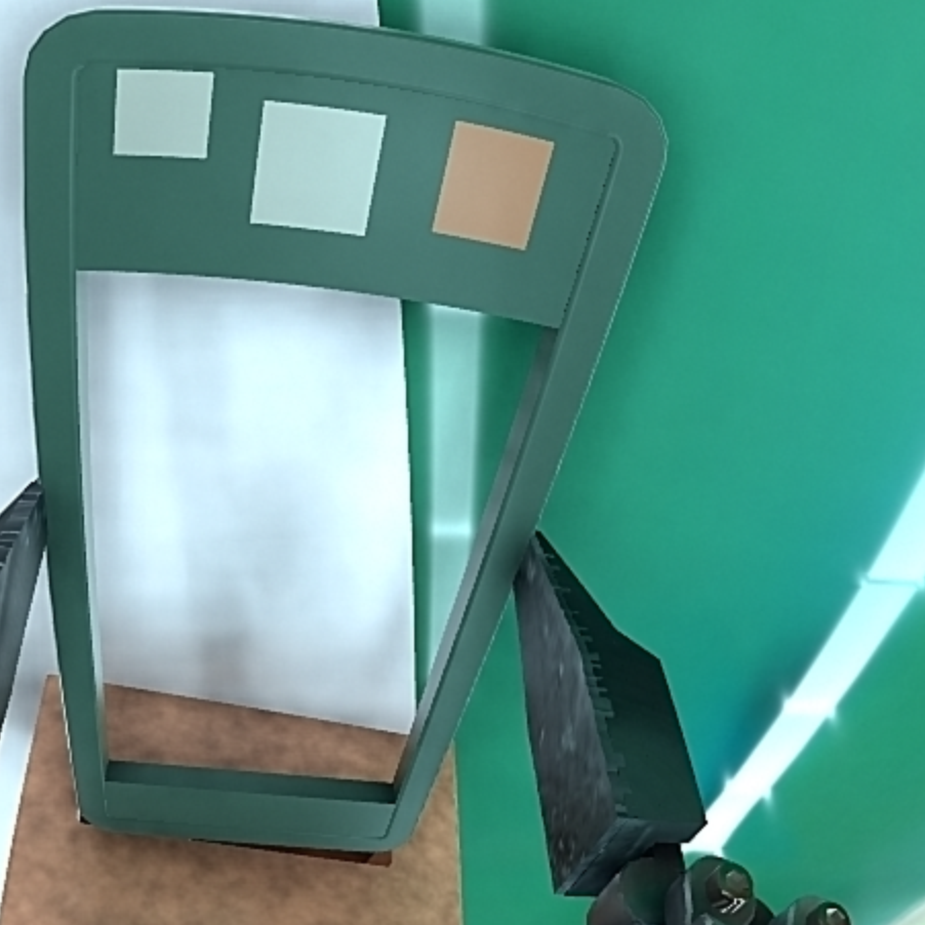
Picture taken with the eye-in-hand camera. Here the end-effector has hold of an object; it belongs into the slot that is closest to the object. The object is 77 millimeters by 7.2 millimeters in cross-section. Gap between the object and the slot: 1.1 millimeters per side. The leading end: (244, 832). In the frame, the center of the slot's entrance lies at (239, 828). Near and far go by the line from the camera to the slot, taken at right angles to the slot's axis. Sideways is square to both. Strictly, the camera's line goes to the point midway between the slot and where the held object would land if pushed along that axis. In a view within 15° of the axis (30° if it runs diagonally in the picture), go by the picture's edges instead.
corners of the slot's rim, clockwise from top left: (81, 787), (392, 833), (392, 867), (75, 822)
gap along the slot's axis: 6.7 mm
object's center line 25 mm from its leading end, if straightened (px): (268, 785)
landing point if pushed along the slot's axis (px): (239, 843)
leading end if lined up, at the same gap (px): (245, 817)

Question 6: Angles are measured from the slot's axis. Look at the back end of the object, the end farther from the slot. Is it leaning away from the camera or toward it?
Away

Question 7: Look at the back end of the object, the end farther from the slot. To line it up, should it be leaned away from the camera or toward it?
Toward it

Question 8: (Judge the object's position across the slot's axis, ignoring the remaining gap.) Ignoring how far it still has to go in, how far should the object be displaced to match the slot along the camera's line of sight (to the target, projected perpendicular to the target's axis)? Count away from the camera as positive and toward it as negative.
+3.5 mm

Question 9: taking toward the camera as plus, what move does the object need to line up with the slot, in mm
-3.5 mm

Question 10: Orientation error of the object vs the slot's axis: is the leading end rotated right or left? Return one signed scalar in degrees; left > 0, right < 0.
-11

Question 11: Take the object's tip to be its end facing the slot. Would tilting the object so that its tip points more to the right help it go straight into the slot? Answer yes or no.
no
